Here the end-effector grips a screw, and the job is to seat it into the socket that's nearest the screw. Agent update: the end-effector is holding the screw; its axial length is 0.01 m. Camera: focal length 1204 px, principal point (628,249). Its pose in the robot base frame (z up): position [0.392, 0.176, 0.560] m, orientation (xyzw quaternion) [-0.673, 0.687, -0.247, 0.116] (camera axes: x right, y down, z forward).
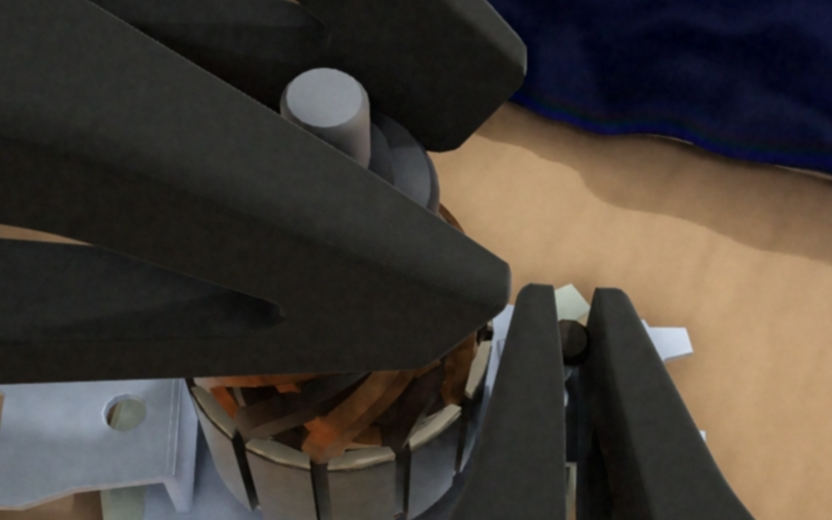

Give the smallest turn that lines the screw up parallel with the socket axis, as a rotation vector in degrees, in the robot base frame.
[0, 2, 0]
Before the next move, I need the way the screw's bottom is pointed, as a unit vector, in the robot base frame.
[0.04, 0.00, -1.00]
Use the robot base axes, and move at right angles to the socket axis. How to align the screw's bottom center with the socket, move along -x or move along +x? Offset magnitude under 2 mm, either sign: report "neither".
-x
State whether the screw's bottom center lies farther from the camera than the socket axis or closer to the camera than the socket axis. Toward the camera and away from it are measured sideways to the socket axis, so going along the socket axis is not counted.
Farther
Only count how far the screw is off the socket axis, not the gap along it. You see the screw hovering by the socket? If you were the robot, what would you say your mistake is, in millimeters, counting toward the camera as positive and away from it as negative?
-2.8 mm
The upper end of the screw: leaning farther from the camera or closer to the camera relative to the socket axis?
Closer
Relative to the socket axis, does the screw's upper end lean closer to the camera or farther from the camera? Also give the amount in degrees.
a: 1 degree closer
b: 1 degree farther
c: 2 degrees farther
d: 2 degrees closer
d
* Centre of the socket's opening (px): (549,396)
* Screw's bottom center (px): (557,373)
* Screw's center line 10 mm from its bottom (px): (569,338)
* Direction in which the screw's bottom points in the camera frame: [-0.17, 0.46, 0.87]
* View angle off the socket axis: 24 degrees
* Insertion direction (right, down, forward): [-0.17, 0.50, 0.85]
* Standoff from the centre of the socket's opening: 0.5 mm
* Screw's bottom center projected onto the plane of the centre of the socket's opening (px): (557,374)
